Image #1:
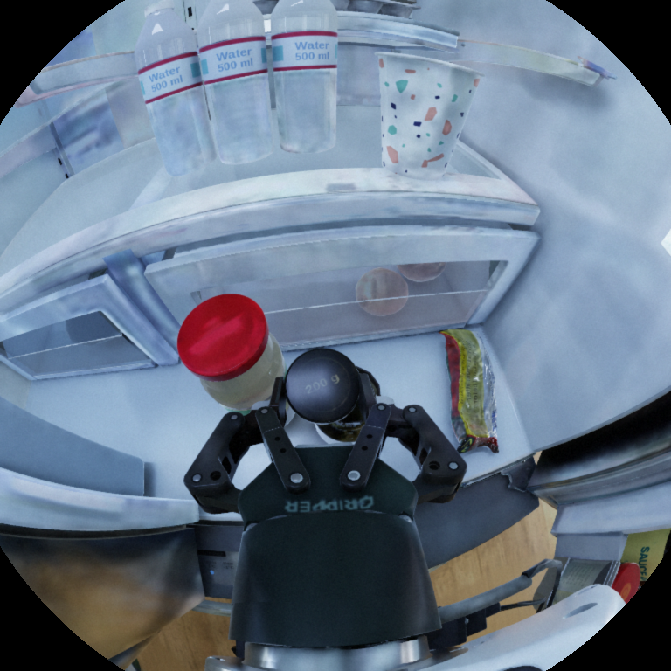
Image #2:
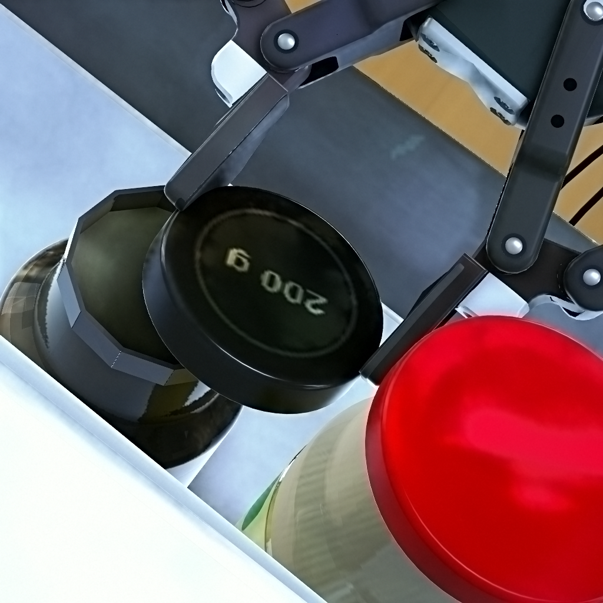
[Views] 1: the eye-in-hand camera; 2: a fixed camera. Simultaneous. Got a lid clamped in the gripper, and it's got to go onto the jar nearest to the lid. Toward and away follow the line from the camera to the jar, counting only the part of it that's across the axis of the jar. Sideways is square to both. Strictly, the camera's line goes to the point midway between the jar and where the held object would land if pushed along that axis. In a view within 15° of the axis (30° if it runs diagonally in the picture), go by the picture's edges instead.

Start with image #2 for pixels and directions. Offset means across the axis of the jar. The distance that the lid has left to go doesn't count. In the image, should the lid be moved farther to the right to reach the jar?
No

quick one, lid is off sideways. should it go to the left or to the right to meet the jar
to the left

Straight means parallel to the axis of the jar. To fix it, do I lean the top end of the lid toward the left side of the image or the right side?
Left side

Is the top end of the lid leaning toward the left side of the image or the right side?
Right side

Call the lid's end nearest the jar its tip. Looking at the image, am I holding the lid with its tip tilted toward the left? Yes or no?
Yes

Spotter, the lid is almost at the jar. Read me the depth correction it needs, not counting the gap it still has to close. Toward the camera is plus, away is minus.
-5.6 mm

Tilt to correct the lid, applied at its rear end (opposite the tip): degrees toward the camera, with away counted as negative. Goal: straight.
10°

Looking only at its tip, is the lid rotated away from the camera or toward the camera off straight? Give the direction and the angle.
Toward the camera, 10°

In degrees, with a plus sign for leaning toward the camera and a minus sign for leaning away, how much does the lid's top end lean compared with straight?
-10°
